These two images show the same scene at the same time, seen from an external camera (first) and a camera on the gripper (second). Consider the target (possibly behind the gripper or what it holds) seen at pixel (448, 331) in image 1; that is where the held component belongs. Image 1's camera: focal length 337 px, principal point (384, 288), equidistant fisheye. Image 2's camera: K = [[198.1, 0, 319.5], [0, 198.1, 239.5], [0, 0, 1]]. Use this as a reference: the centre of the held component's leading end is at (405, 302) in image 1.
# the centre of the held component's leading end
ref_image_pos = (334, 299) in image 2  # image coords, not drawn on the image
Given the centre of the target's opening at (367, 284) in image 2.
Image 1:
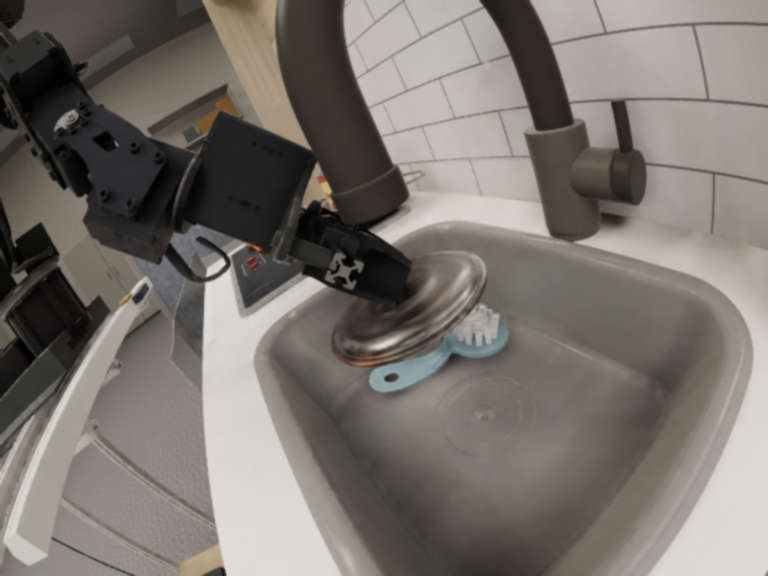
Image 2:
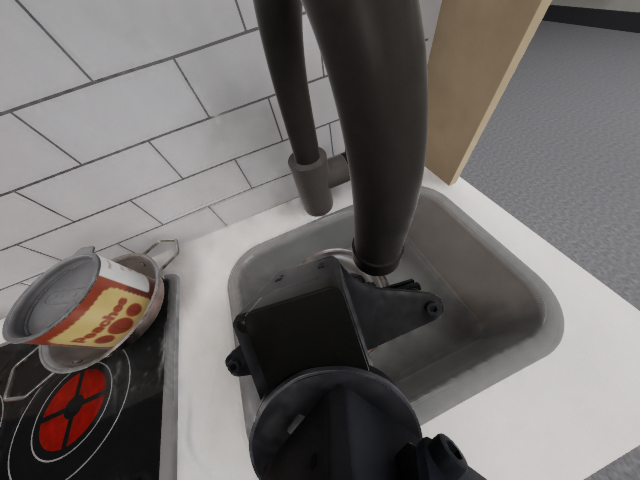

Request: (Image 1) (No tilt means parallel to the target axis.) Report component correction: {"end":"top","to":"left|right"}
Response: {"end":"top","to":"right"}
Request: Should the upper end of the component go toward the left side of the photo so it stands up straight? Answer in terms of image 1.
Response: No
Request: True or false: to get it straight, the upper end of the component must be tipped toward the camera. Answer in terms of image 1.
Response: True
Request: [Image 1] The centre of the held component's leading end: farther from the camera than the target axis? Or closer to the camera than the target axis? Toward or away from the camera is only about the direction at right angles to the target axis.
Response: Farther
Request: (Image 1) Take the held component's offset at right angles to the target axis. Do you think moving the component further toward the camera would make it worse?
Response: No
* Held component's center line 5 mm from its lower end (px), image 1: (401, 295)
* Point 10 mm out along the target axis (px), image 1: (442, 315)
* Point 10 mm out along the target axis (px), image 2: (367, 279)
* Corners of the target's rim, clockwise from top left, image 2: (233, 261), (417, 181), (570, 318), (270, 479)
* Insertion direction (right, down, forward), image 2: [0.16, 0.54, 0.83]
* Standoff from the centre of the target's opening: 6.2 mm
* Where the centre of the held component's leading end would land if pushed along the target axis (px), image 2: (335, 301)
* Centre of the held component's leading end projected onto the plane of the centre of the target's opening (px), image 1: (409, 311)
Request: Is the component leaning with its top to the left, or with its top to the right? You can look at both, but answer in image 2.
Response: Top to the left
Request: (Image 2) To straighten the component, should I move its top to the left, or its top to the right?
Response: Top to the right
